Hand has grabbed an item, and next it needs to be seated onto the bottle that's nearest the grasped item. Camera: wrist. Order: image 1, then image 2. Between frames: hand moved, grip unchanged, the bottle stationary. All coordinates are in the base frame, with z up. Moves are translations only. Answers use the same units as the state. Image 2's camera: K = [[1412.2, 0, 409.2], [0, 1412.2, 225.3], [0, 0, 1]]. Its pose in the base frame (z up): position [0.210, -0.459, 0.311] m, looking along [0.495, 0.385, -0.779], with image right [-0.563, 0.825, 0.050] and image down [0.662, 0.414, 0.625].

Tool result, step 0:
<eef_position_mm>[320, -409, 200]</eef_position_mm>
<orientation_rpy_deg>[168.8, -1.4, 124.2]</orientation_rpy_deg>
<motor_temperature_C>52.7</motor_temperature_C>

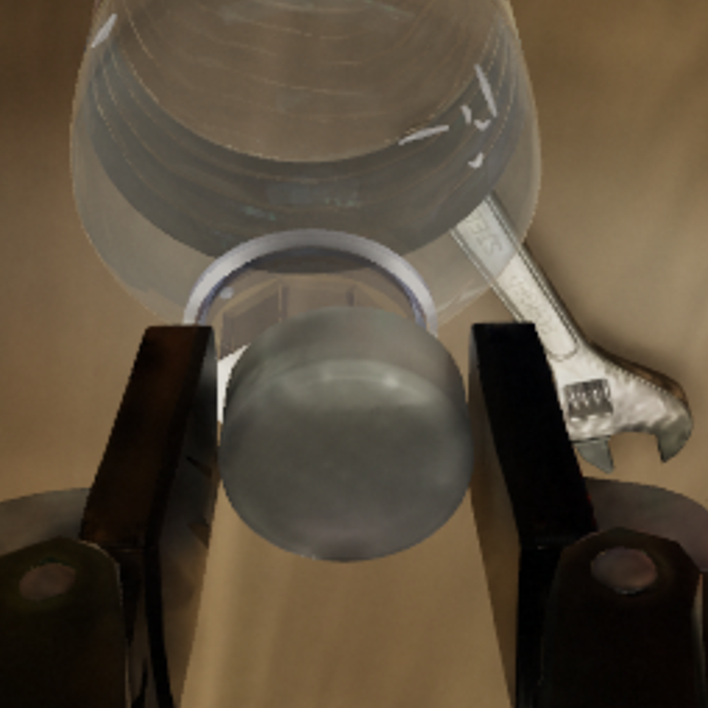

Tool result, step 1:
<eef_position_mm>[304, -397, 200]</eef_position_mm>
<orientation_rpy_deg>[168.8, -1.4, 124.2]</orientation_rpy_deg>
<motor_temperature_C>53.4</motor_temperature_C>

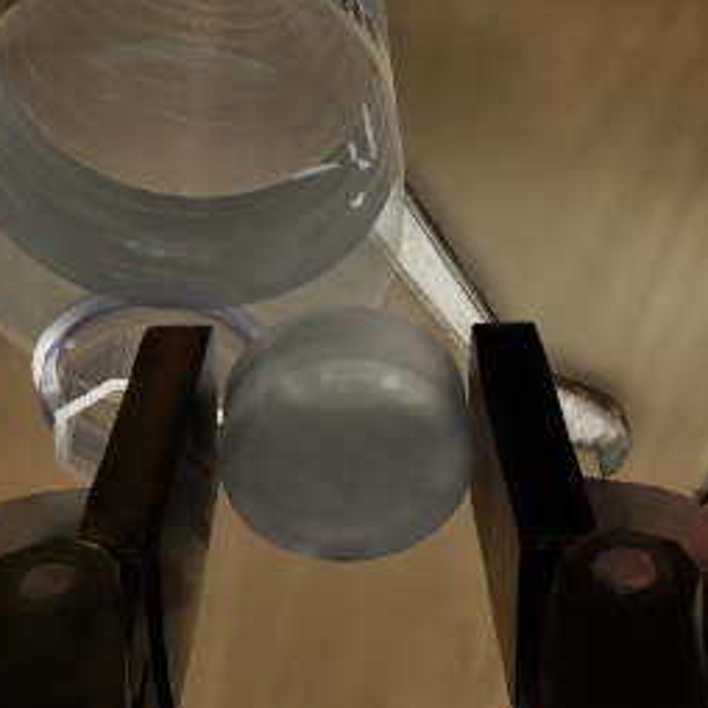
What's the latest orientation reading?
[168.8, -1.4, 124.2]

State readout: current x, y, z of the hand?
[304, -397, 200]

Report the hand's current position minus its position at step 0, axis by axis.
[-16, 12, 0]
